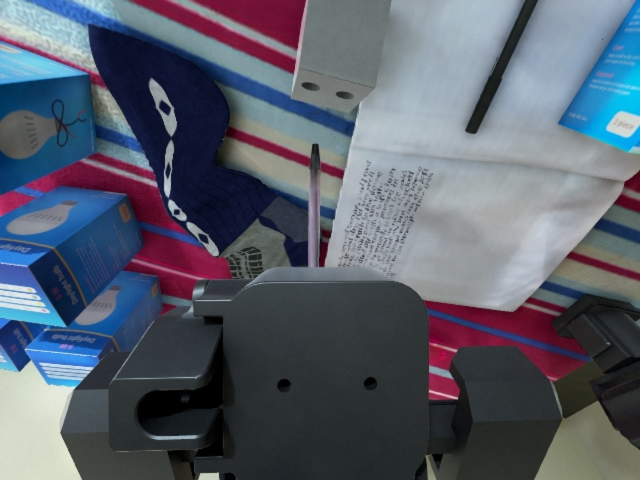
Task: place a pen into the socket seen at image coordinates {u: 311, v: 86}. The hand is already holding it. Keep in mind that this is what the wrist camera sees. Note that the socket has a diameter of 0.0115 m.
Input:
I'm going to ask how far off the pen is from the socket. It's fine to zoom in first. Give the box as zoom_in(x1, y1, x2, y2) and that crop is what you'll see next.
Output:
zoom_in(280, 50, 420, 190)
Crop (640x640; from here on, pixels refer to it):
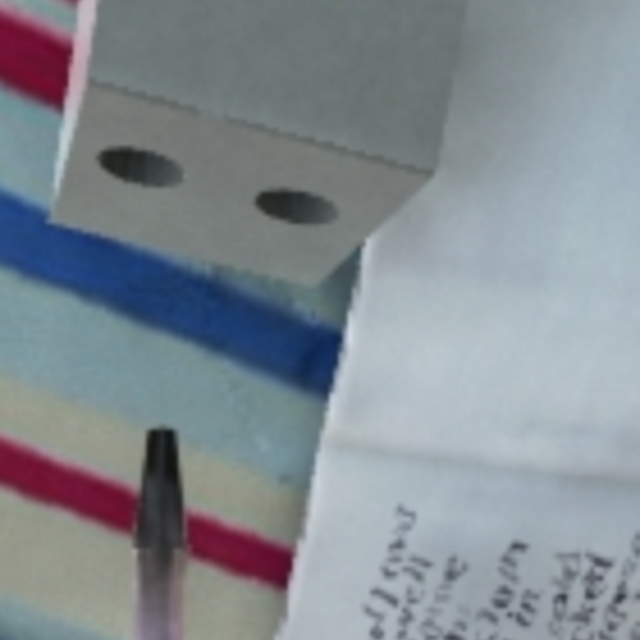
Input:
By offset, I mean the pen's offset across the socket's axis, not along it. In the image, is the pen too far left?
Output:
No
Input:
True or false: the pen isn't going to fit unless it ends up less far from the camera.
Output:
True
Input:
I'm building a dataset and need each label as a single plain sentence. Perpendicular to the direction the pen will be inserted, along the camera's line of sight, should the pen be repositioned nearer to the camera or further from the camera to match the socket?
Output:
It should be repositioned nearer to the camera.
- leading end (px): (162, 422)
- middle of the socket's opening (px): (141, 167)
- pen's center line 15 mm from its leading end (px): (160, 535)
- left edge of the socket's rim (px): (96, 158)
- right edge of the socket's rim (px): (186, 177)
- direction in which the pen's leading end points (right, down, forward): [0.02, -0.98, -0.20]
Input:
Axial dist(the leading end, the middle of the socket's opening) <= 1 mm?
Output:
no
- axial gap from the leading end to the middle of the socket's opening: 29.3 mm
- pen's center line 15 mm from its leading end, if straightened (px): (144, 533)
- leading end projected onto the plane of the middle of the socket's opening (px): (197, 198)
